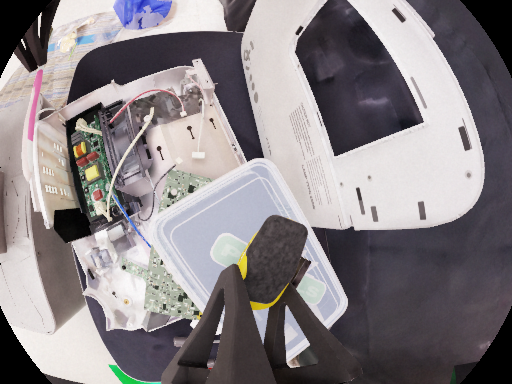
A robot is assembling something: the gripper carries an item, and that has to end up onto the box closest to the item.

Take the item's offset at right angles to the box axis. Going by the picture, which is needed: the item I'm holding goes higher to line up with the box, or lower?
lower
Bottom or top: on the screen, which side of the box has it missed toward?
top
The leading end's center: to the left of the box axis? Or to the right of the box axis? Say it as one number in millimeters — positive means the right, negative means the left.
-11.7
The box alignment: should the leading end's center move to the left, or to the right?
Right
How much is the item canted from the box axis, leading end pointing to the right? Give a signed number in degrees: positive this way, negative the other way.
-7
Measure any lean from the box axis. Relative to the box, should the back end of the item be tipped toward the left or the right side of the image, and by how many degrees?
Toward the left side, 7 degrees
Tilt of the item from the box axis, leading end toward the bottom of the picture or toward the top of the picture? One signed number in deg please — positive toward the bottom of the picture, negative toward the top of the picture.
-12
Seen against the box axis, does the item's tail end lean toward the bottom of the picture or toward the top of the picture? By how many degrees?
Down, 12°
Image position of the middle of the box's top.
(270, 284)
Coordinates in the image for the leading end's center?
(258, 259)
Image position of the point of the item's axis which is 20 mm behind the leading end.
(274, 272)
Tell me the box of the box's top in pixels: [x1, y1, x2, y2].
[145, 156, 349, 373]
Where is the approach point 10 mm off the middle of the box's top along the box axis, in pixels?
(276, 288)
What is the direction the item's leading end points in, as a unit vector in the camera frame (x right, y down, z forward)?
[-0.43, -0.09, 0.90]
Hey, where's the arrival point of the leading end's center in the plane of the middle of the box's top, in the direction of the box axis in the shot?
(255, 257)
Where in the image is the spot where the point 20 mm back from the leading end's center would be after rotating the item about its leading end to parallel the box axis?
(270, 266)
